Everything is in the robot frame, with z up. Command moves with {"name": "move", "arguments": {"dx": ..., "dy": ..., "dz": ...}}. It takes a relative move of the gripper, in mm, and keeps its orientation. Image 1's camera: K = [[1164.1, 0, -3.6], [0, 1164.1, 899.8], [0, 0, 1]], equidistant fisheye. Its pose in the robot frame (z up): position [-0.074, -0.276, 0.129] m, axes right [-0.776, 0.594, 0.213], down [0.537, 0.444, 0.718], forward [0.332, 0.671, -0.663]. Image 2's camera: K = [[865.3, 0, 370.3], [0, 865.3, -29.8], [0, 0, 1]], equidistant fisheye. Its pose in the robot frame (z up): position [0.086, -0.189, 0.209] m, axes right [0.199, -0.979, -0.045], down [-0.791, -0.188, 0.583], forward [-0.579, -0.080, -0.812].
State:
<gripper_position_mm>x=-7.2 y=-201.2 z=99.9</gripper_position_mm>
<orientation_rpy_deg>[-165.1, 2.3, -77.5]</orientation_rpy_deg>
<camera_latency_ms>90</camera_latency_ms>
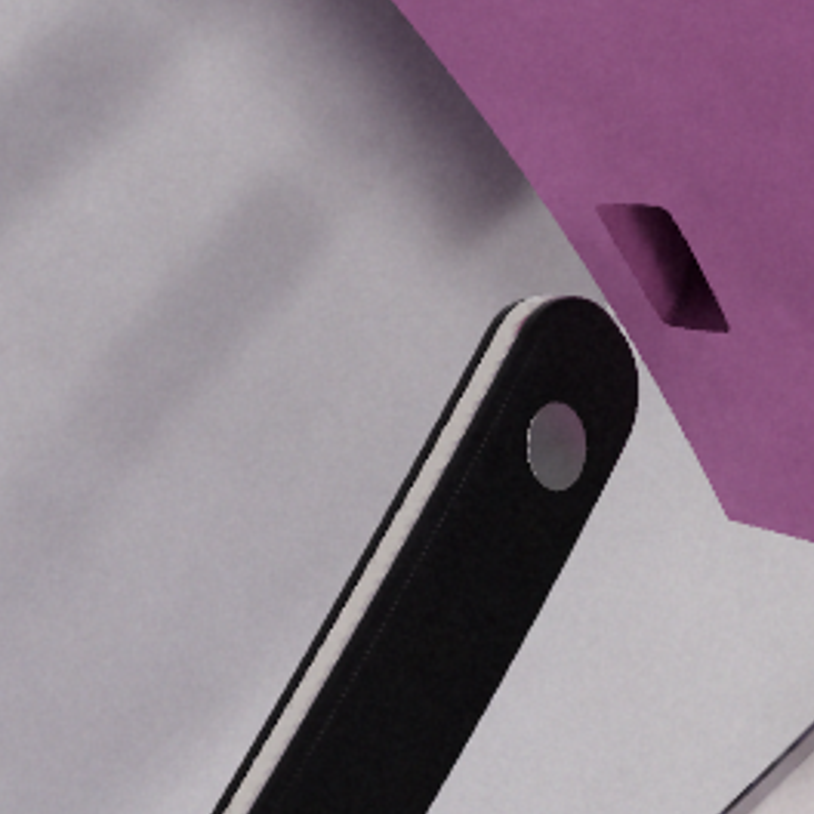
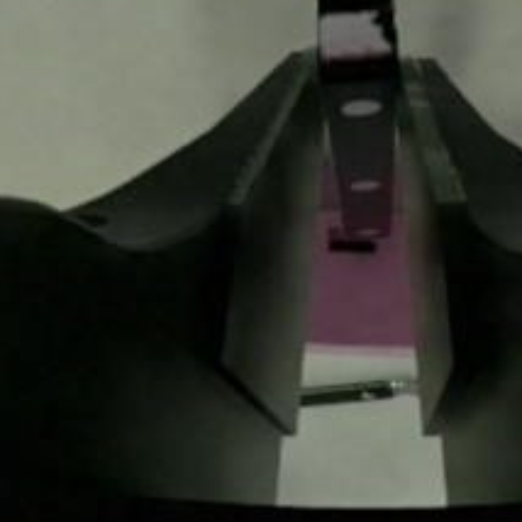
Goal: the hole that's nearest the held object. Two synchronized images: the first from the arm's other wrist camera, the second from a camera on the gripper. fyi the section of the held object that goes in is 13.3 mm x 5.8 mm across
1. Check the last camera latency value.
90 ms

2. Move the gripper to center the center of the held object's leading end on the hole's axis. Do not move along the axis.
{"name": "move", "arguments": {"dx": -1.0, "dy": 4.6, "dz": 0.3}}

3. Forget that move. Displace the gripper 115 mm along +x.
{"name": "move", "arguments": {"dx": 115.0, "dy": 0.0, "dz": 0.0}}
